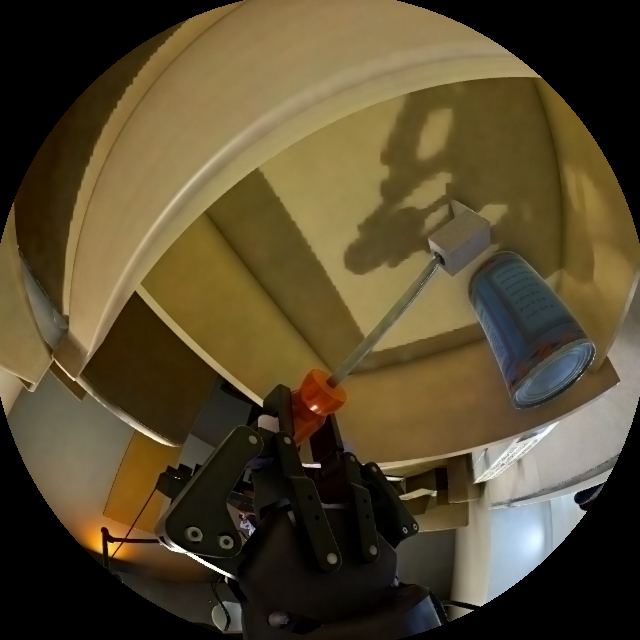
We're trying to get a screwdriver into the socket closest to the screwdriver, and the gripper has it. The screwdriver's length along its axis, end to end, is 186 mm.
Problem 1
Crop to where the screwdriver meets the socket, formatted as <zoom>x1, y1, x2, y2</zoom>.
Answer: <zoom>390, 220, 490, 320</zoom>
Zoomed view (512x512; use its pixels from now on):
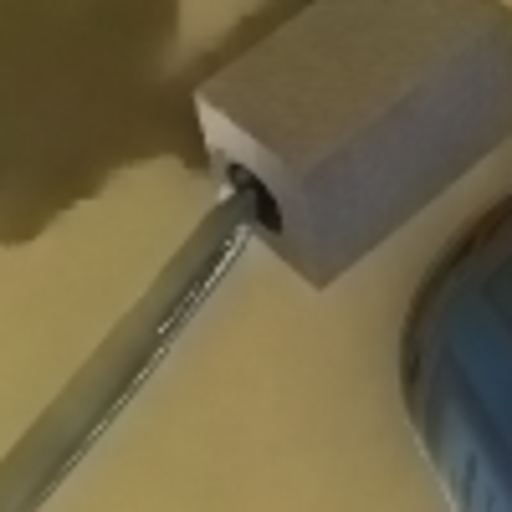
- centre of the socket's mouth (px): (255, 197)
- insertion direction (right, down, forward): [0.79, -0.58, -0.21]
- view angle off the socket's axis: 69°
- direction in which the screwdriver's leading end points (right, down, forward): [0.64, -0.75, -0.17]
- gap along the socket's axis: 1.3 mm
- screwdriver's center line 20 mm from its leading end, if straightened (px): (125, 290)
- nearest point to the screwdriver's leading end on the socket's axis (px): (247, 203)
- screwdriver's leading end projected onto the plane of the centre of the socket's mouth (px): (262, 187)
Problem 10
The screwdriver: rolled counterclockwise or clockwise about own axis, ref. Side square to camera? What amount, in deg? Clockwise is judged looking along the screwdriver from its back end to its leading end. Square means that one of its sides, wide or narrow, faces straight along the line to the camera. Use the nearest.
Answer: Hard to tell from this view: probably between 6° clockwise and 41° counterclockwise. I'd look again from closer, or from another side.
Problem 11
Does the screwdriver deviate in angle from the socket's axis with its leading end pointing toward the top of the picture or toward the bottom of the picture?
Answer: up
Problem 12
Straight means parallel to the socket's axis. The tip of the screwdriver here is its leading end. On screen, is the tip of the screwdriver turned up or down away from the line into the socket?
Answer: up
